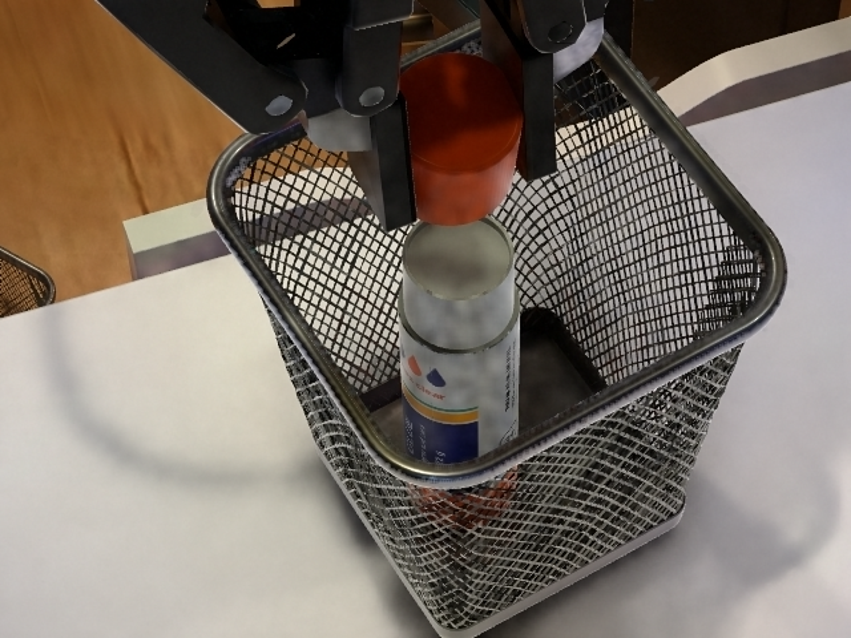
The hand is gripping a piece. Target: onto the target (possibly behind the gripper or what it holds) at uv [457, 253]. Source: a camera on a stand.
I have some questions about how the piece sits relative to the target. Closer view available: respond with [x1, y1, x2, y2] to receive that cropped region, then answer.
[230, 10, 610, 390]
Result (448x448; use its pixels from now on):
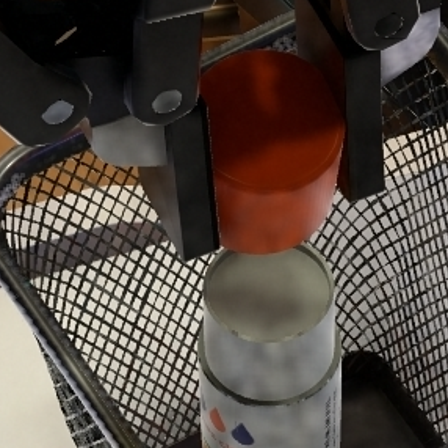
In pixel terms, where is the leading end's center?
(256, 183)
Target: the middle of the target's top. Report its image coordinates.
(268, 287)
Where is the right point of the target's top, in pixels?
(335, 286)
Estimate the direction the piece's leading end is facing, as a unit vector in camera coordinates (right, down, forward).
[-0.05, 0.38, 0.92]
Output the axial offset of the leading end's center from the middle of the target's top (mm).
24.8
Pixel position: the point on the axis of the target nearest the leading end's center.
(267, 206)
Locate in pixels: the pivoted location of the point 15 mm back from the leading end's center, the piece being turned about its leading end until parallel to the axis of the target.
(255, 131)
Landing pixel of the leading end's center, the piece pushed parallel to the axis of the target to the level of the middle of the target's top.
(258, 264)
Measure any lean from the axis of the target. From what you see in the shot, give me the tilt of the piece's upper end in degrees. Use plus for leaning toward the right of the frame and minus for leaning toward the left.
4.0°
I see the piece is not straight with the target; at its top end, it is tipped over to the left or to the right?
It is tipped to the right.
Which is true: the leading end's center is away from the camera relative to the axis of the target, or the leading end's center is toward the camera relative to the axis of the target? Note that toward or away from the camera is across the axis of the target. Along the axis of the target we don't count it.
Away
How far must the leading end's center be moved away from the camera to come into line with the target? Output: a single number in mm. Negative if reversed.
-5.1
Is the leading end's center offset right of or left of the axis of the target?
Left
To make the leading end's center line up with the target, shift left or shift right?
Right
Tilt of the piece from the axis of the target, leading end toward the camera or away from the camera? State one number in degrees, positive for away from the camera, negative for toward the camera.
10.9
